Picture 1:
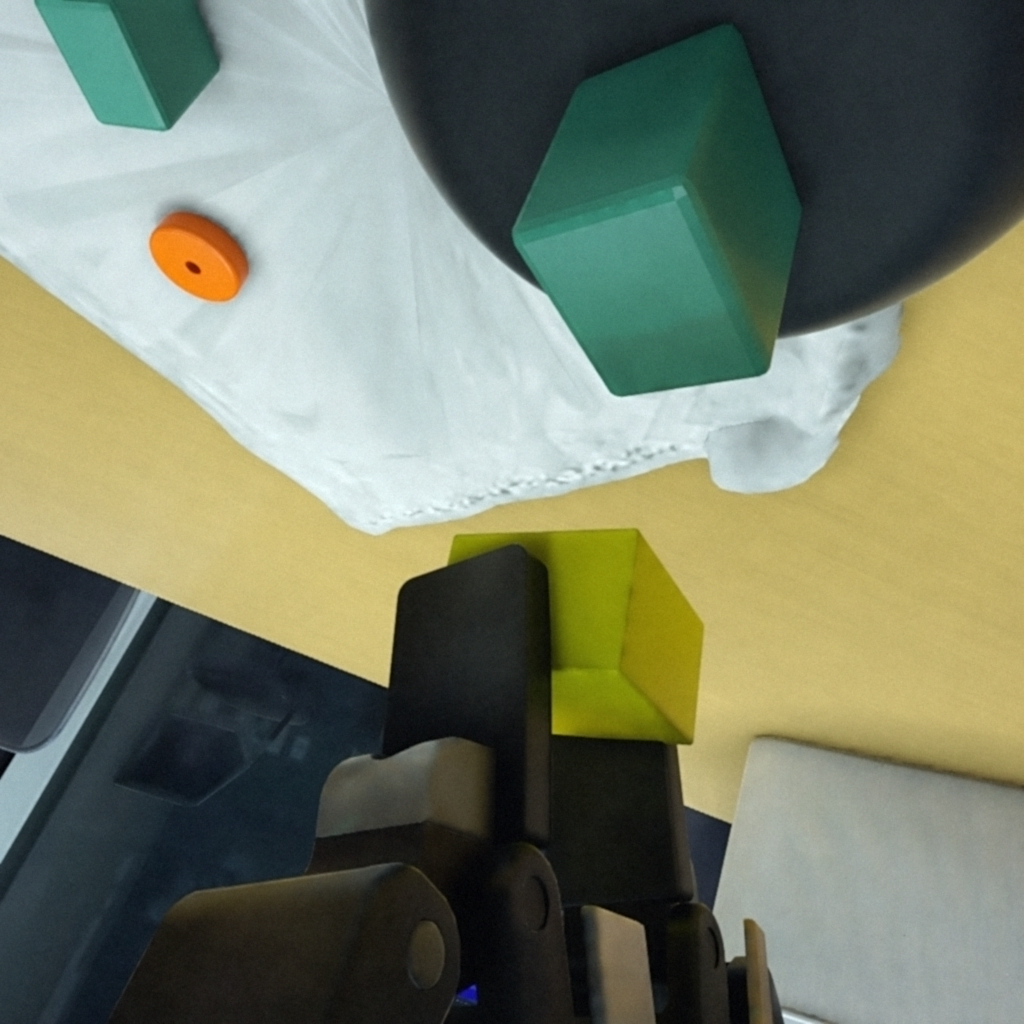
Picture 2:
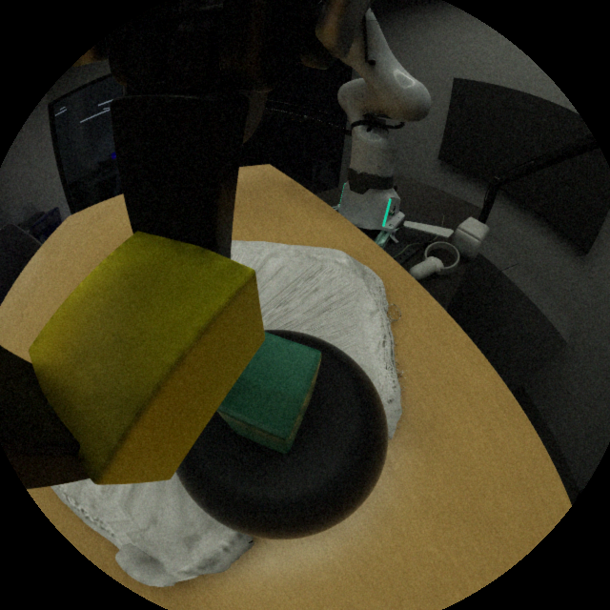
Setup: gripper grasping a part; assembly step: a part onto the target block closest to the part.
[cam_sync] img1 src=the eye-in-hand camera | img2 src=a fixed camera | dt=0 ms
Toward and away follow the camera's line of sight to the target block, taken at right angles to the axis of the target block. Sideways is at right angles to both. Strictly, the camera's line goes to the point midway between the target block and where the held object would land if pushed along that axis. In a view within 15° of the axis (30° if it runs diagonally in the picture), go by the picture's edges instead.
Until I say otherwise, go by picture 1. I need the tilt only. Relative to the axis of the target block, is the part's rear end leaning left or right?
right

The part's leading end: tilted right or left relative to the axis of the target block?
left

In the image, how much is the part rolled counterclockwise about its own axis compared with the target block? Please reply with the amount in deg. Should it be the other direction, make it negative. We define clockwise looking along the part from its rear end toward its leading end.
-7

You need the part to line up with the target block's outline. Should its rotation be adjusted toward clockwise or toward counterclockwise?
It should be adjusted toward counterclockwise.

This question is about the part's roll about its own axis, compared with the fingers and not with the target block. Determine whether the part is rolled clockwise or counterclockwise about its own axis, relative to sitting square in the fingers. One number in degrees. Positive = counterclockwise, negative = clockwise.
-8

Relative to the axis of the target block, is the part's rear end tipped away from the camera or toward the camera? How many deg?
away, 4°

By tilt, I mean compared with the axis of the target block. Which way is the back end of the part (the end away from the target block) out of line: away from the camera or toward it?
Away from the camera

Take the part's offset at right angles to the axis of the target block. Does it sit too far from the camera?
Yes.

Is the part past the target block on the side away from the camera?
Yes
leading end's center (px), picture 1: (585, 580)
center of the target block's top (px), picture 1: (641, 311)
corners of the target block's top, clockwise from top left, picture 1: (505, 237), (683, 185), (770, 380), (611, 402)
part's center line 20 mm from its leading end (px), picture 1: (565, 704)
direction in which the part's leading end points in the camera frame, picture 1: [0.19, -0.88, 0.43]
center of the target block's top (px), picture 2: (269, 376)
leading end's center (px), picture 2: (166, 369)
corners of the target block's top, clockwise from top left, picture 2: (257, 327), (322, 349), (286, 439), (209, 404)
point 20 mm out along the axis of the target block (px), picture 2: (264, 345)
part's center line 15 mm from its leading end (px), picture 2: (128, 334)
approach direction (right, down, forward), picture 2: [-0.06, 0.70, 0.71]
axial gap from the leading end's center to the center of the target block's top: 33.9 mm
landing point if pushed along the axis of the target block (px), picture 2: (210, 418)
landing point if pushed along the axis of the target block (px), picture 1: (634, 416)
